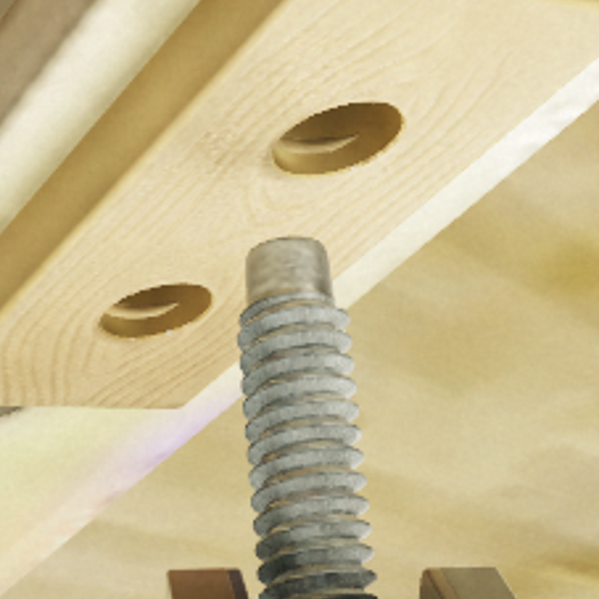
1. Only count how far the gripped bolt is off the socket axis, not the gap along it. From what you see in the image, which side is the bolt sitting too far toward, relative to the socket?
The left

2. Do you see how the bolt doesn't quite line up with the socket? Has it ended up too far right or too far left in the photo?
It's ended up too far left.

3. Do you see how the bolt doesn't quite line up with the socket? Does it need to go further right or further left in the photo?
It needs to go further right.

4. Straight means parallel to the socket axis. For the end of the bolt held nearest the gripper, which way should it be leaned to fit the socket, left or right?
right

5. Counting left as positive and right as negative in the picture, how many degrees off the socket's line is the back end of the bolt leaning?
9°
